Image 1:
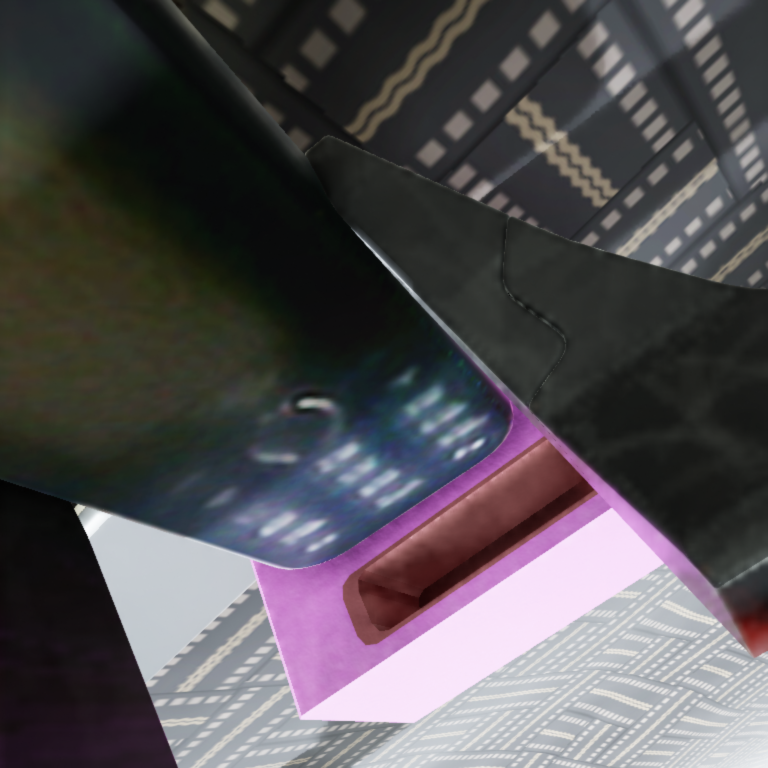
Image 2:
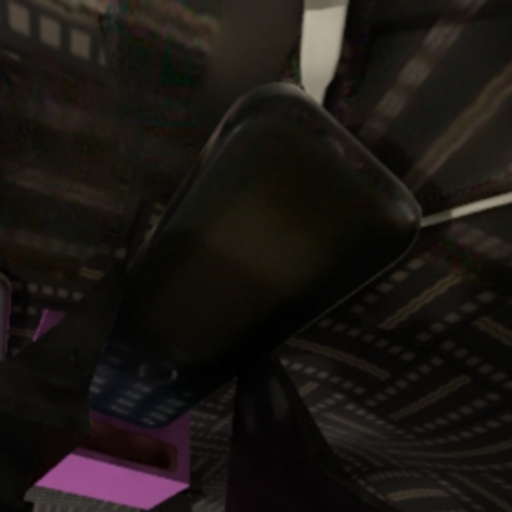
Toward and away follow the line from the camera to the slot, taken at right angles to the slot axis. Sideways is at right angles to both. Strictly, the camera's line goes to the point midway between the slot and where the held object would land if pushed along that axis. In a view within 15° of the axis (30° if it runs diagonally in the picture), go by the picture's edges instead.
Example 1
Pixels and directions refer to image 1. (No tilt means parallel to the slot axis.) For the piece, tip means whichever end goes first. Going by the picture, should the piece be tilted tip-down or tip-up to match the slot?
tip-up
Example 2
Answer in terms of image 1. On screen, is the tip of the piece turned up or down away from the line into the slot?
down
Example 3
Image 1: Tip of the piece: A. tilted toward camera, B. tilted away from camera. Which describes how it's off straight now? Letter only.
B
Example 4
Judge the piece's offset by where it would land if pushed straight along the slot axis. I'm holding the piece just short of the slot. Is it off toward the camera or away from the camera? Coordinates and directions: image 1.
It's off away from the camera.
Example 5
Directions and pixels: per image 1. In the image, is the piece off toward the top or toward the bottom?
Top
